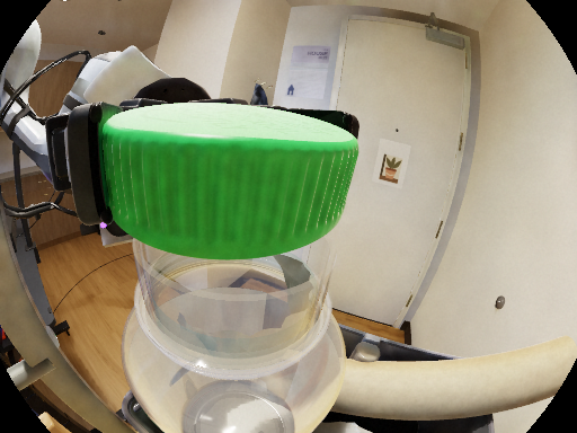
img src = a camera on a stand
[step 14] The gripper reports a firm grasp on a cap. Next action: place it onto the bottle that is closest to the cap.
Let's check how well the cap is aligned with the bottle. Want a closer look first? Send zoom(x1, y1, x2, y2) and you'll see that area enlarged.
zoom(30, 60, 380, 410)
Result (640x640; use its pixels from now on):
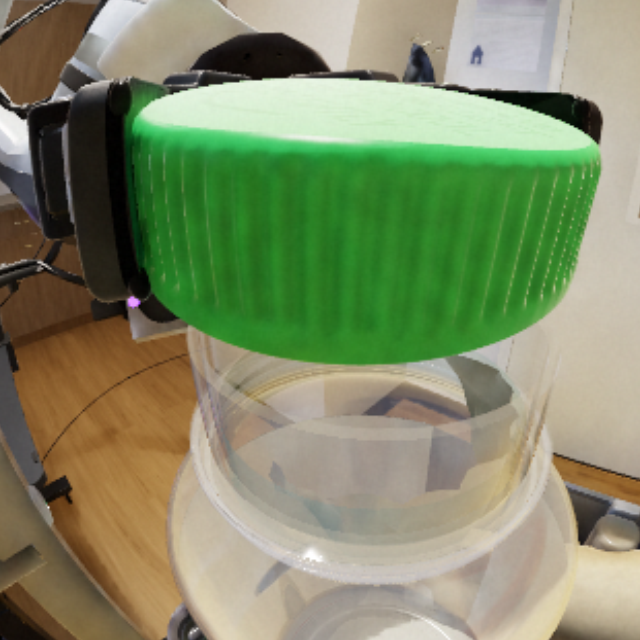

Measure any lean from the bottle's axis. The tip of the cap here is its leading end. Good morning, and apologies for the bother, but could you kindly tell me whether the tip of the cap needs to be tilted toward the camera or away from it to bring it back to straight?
Toward

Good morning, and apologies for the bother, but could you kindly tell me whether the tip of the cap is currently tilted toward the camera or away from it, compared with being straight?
Away

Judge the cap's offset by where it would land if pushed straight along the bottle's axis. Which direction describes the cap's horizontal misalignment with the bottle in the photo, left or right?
Left

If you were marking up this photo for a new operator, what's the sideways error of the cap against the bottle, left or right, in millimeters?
Left, 3.3 mm

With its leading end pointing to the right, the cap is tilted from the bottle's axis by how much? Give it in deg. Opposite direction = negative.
+1

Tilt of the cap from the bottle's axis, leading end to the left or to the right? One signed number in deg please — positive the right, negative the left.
+1

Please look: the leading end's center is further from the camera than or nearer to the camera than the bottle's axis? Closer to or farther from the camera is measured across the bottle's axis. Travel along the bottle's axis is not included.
Further
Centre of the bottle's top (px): [375, 314]
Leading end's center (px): [359, 217]
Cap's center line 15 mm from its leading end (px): [368, 109]
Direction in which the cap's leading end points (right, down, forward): [-0.18, 0.84, 0.51]
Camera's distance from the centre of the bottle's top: 5.5 cm
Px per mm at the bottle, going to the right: 7.4
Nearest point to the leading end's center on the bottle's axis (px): [383, 227]
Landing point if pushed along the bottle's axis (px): [353, 296]
